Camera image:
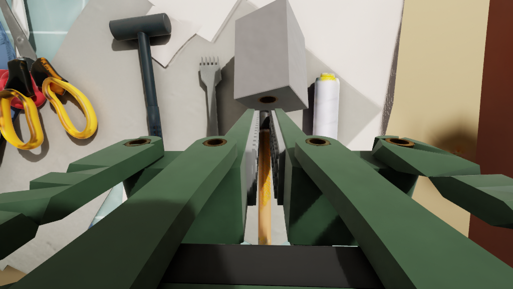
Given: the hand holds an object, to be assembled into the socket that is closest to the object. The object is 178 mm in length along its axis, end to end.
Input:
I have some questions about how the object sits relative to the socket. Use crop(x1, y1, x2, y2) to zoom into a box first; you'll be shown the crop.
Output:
crop(210, 70, 310, 170)
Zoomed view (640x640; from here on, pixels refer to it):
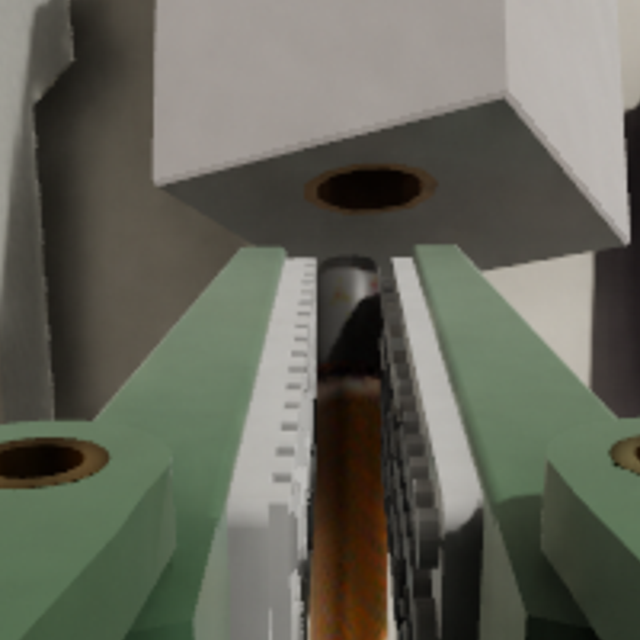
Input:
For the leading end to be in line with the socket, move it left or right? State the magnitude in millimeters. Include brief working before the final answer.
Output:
Leading end at (347,265), socket at (370,190)
Gap along the axis ≈ 6.5 mm
Pushed straight in, it lands at (346,207)
Its miss has a component of 23.3 px left
Scale that way ≈ 9.4 px/mm
Offset = 23.3 / 9.4 = 2.5 mm
=> 2.5 mm right
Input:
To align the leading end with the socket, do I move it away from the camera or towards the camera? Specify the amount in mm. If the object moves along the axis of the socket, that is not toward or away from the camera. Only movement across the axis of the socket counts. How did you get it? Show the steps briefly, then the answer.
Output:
Leading end at (347,265), socket at (370,190)
Gap along the axis ≈ 6.5 mm
Pushed straight in, it lands at (346,207)
Its miss has a component of 16.5 px away from the camera
Scale that way ≈ 3.78 px/mm
Offset = 16.5 / 3.78 = 4.4 mm
=> 4.4 mm towards
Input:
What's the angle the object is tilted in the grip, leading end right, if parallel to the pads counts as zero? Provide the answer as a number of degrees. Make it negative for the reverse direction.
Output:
0
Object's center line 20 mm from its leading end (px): (348,448)
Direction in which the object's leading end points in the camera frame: [0.01, -0.98, 0.18]
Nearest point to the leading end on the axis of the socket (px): (371,249)
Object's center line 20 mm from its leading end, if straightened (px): (349,448)
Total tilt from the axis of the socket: 1°
